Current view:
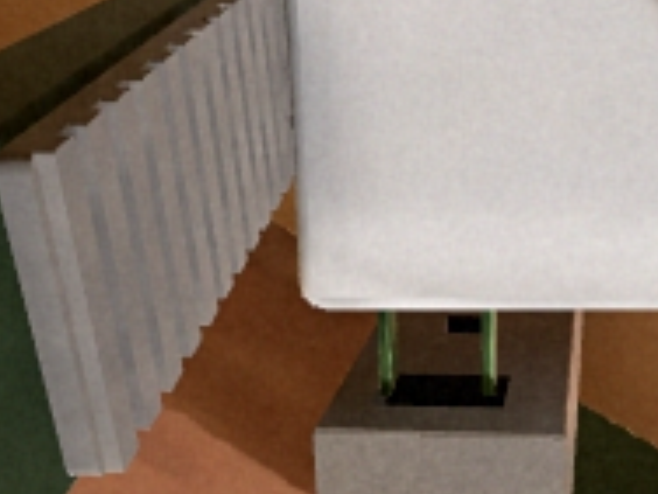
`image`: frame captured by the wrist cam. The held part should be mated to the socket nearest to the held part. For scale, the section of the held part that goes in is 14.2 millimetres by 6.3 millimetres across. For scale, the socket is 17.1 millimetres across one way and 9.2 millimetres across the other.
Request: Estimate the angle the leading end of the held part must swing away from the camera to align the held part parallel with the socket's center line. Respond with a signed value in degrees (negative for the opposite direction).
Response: 1
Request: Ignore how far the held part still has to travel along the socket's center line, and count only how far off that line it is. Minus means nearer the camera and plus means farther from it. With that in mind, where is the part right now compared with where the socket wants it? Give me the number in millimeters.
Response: -3 mm
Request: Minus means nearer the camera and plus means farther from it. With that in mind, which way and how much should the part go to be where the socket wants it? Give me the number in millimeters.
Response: +3 mm
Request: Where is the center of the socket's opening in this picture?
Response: [441, 389]
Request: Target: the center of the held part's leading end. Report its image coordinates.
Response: [439, 385]
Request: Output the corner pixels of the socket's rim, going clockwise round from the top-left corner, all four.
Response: [384, 372], [510, 375], [503, 408], [368, 404]
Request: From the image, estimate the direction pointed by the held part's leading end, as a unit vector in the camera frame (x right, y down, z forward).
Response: [-0.01, 0.97, 0.23]
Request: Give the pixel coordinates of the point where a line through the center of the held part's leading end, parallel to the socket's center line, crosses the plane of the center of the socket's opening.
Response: [439, 399]
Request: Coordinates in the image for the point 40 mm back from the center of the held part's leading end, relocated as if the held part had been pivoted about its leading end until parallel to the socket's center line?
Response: [430, 73]
